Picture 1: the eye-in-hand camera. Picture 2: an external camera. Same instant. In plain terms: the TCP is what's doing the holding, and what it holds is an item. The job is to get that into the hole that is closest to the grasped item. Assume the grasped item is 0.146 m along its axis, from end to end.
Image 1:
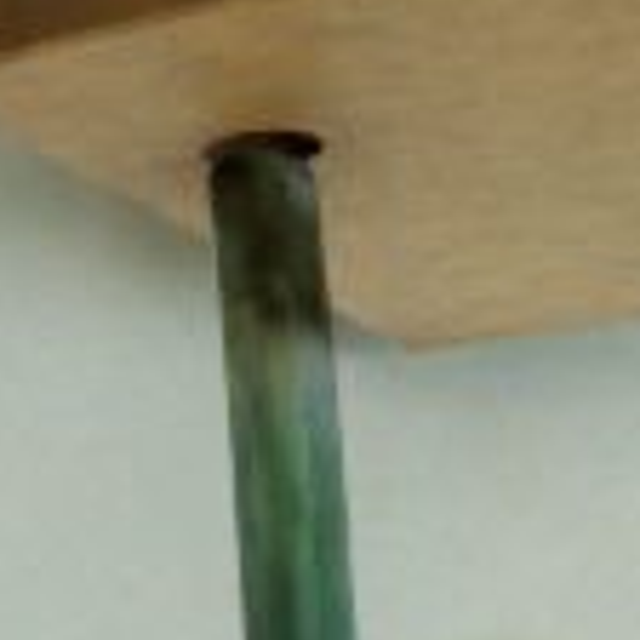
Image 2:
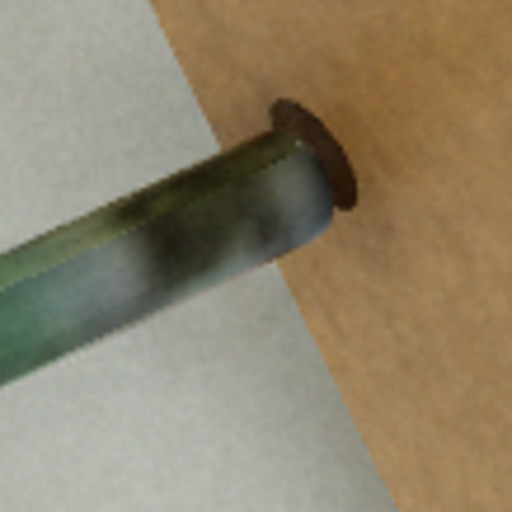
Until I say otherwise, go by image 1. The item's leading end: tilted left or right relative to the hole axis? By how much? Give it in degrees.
1° right
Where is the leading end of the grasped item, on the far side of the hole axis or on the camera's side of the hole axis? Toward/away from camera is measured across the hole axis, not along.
far side
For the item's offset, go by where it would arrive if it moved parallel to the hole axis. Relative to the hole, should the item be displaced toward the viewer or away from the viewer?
Toward the viewer
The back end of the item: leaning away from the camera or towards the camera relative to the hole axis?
towards
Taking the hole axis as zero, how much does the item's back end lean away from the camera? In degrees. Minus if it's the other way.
-12
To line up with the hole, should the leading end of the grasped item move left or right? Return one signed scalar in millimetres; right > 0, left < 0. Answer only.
0
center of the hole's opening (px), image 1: (262, 150)
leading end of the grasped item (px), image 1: (260, 167)
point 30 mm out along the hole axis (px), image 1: (302, 521)
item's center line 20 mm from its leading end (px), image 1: (279, 391)
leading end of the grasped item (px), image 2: (306, 178)
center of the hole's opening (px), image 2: (313, 155)
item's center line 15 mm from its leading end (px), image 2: (136, 257)
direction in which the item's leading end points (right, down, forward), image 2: [0.75, -0.37, 0.55]
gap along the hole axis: 1 mm
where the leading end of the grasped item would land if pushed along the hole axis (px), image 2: (315, 172)
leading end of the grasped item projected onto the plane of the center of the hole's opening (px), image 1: (259, 158)
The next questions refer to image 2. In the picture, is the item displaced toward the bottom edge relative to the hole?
Yes
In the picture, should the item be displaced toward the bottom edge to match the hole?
No
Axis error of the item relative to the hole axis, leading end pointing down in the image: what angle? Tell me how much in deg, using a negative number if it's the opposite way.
+9
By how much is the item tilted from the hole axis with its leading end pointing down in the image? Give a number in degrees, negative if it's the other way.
+9
